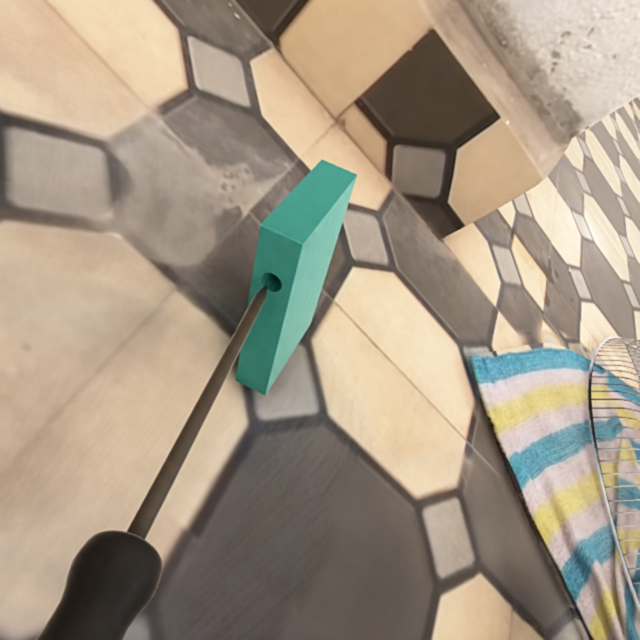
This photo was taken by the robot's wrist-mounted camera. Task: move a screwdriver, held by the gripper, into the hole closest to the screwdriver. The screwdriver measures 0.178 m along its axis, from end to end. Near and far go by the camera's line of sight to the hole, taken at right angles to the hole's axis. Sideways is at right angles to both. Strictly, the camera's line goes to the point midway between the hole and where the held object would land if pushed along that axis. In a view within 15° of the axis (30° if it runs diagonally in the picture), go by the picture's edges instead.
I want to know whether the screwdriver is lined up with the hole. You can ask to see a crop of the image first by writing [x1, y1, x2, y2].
[200, 250, 300, 350]
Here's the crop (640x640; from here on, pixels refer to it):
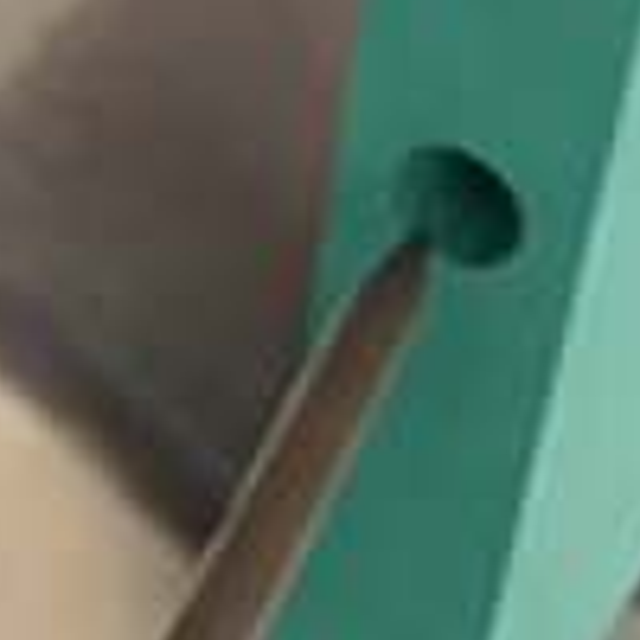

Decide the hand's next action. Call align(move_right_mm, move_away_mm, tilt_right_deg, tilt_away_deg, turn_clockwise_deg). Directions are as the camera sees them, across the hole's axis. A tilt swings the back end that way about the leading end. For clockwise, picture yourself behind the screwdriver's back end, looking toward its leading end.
align(0.6, 0.3, -6, 12, 0)
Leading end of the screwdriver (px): [422, 233]
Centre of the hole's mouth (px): [455, 207]
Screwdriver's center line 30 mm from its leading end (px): [267, 532]
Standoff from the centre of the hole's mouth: 3.6 mm
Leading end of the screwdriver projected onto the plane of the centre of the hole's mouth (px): [449, 198]
